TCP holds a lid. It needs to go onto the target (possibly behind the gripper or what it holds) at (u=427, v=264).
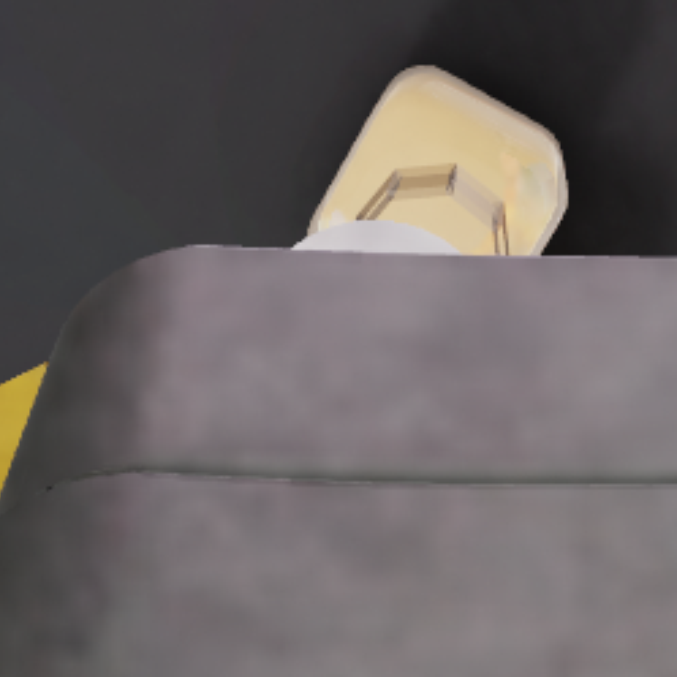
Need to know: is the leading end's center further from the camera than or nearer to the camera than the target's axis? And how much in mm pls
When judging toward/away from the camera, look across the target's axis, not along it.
0.1 mm nearer

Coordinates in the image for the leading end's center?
(372, 342)

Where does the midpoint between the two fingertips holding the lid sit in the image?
(380, 320)

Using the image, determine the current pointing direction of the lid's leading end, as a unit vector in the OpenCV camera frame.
[-0.12, -0.06, 0.99]

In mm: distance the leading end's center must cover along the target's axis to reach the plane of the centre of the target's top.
36.4 mm

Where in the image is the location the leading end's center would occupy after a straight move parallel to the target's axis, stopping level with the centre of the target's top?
(400, 256)
